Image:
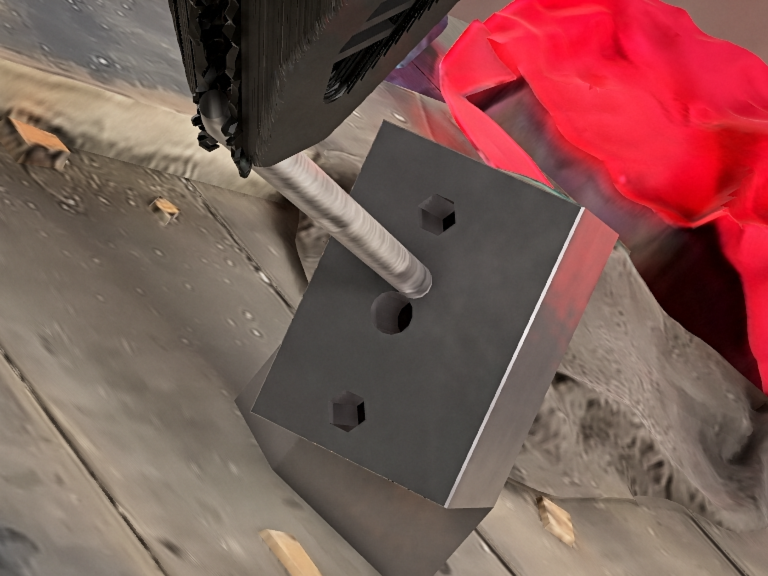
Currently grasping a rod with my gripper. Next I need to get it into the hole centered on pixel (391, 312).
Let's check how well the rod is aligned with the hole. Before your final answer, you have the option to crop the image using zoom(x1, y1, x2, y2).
zoom(320, 210, 510, 400)
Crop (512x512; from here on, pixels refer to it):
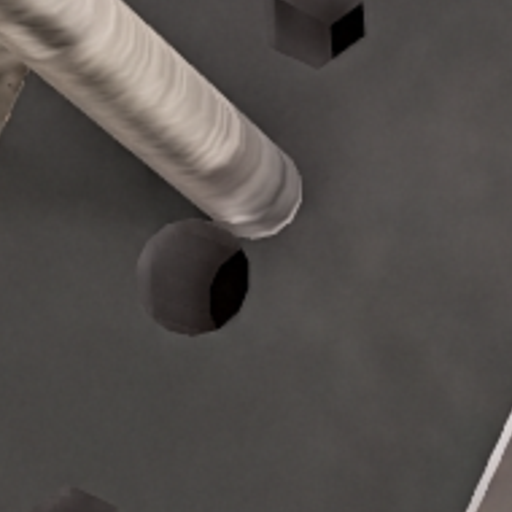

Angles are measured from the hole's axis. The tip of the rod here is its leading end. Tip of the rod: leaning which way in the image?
Left

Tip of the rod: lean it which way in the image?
Right

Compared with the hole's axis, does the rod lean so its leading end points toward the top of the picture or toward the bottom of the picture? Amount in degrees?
5° down

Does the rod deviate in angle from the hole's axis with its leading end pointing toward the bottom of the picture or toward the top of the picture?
Down

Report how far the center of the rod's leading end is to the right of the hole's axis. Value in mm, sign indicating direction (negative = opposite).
5

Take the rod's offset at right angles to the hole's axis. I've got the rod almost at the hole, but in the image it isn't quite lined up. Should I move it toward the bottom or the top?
bottom

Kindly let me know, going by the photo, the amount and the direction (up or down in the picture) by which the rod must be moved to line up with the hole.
Down, 6 mm

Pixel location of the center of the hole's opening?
(192, 277)

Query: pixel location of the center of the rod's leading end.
(254, 191)

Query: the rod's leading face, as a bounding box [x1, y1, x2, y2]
[207, 144, 301, 238]

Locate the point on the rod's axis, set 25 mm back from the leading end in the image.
(178, 124)

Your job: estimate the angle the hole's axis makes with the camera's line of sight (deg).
15

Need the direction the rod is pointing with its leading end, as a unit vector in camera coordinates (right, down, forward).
[0.21, 0.17, 0.96]

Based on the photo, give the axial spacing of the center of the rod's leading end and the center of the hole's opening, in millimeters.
2

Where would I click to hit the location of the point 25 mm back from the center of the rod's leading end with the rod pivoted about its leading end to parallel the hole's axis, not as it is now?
(163, 154)

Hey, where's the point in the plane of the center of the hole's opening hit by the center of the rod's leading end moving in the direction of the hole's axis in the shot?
(261, 193)

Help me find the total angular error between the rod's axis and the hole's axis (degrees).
5
